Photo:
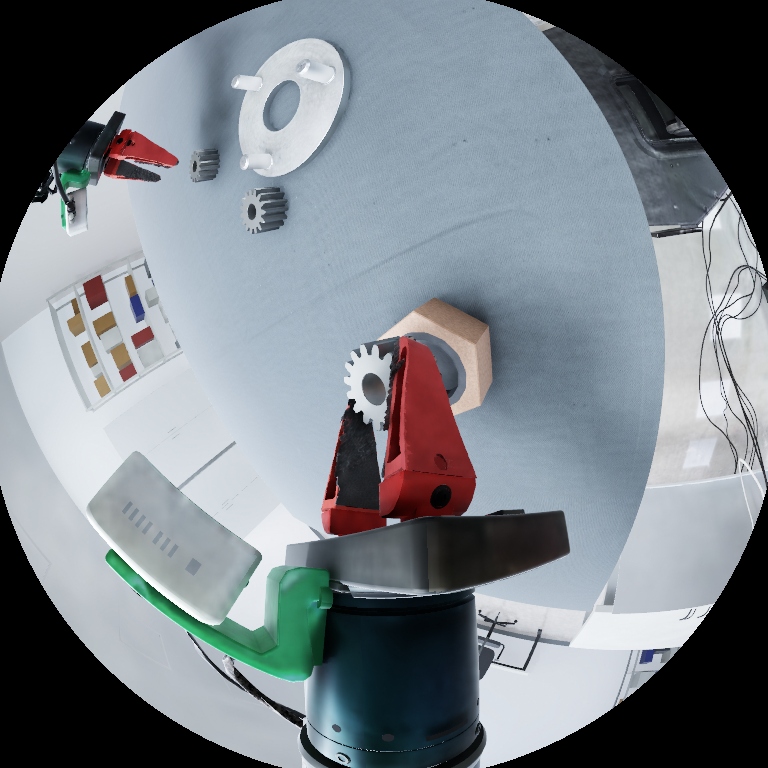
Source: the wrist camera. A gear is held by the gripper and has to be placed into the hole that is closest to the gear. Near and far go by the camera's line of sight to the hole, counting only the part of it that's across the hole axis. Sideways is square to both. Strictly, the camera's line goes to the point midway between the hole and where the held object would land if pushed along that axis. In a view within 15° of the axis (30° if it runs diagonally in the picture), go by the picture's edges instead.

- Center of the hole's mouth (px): (425,372)
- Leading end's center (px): (407,375)
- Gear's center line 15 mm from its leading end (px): (388,383)
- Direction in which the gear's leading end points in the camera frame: [0.67, -0.26, 0.69]
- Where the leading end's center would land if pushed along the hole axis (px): (429,354)

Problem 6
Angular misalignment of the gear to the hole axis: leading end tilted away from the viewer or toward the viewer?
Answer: Away

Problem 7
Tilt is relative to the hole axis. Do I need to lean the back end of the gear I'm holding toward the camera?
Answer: No.

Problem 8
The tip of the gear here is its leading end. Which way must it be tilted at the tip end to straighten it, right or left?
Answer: left

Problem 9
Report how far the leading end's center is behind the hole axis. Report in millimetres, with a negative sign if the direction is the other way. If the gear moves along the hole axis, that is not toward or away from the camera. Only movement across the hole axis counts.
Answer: -13

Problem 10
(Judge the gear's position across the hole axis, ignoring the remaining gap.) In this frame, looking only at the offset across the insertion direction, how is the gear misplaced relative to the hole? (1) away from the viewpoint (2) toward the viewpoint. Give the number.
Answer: 2
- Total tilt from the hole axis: 16°
